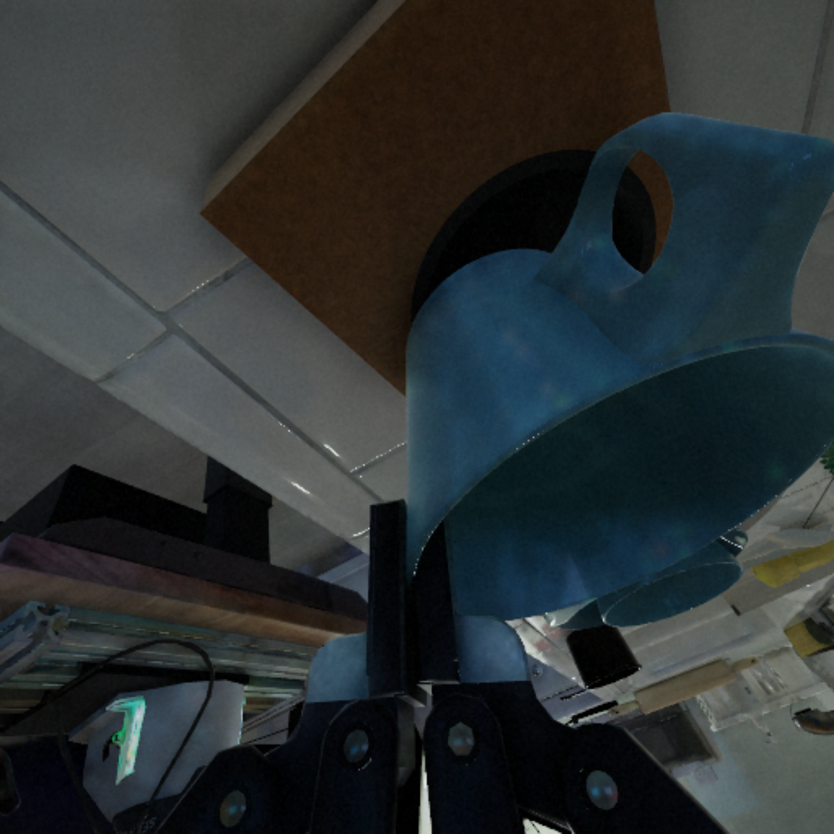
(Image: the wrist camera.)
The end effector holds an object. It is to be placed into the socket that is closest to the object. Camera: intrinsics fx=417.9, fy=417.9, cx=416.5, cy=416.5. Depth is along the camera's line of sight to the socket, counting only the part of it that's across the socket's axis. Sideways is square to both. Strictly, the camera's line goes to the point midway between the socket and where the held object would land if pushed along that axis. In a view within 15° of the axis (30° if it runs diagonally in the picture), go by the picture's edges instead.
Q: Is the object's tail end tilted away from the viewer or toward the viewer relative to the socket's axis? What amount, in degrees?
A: Away, 1°
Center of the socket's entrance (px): (534, 297)
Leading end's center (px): (493, 337)
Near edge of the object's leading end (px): (441, 279)
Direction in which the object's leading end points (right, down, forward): [-0.26, -0.69, 0.68]
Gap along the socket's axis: 1.2 mm
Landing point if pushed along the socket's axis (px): (492, 335)
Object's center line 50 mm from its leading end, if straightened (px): (568, 447)
